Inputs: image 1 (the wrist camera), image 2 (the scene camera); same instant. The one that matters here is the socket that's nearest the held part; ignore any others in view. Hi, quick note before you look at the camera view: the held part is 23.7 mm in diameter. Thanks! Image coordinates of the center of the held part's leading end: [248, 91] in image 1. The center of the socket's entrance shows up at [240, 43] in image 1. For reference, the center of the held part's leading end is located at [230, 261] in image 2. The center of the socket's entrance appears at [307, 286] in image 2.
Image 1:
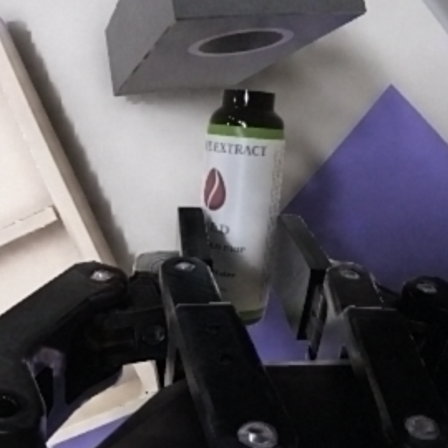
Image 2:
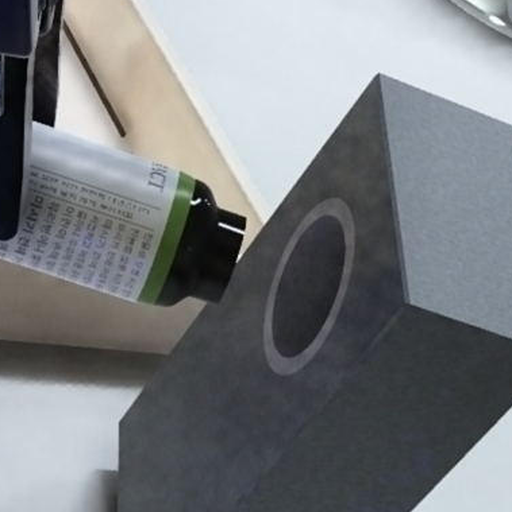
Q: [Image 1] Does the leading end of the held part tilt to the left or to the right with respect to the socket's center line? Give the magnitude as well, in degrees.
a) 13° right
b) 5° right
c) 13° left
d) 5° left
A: a

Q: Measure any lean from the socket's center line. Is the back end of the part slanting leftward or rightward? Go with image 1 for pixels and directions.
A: It slants leftward.

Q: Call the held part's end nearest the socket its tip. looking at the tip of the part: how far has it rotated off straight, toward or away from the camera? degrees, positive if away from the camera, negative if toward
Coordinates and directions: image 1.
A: -5°

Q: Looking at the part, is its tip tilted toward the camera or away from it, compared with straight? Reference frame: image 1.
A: toward

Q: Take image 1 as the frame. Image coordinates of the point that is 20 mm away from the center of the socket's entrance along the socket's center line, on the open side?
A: [251, 108]

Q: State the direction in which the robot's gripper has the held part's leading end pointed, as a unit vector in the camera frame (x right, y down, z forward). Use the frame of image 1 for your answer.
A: [0.07, -0.99, -0.12]

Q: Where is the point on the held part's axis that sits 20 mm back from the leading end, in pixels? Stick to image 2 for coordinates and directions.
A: [119, 223]

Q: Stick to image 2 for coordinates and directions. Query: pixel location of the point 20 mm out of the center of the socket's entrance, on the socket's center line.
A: [205, 251]

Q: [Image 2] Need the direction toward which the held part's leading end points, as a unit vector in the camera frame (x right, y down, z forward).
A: [0.93, 0.31, 0.17]

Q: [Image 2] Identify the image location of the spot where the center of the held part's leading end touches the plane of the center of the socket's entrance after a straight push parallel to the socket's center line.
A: [307, 286]

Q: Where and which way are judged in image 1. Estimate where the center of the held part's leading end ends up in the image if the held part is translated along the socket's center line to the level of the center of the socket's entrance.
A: [240, 43]
